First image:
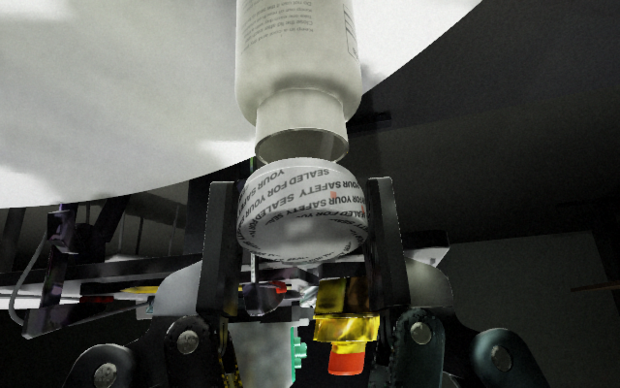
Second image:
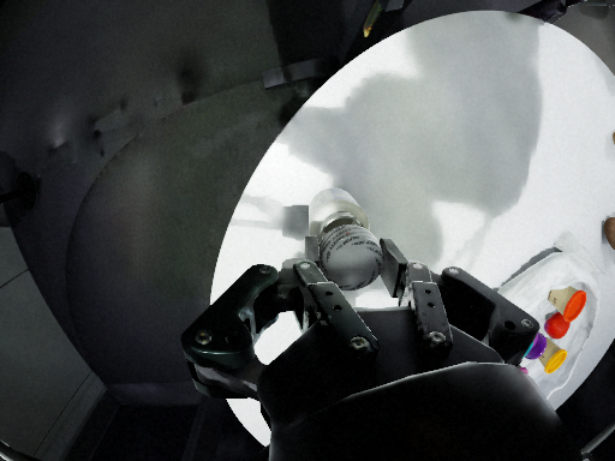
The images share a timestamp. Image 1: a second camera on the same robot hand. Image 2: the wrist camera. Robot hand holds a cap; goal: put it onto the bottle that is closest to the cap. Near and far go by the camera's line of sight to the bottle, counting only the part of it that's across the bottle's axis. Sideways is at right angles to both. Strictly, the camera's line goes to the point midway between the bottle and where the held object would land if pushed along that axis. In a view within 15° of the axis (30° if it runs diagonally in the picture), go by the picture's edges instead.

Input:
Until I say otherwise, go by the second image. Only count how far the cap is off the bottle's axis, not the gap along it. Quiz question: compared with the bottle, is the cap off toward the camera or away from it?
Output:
Away from it
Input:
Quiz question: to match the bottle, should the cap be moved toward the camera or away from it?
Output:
Toward it
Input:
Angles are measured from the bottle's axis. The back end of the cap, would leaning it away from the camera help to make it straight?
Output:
No
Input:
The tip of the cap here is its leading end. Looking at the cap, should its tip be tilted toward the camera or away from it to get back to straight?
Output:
away
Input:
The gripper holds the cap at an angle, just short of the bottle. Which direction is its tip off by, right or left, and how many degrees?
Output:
Right, 4 degrees
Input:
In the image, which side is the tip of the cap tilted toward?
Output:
Right
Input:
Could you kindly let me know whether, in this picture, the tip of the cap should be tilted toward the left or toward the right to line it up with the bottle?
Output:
The tip should be tilted toward the left.
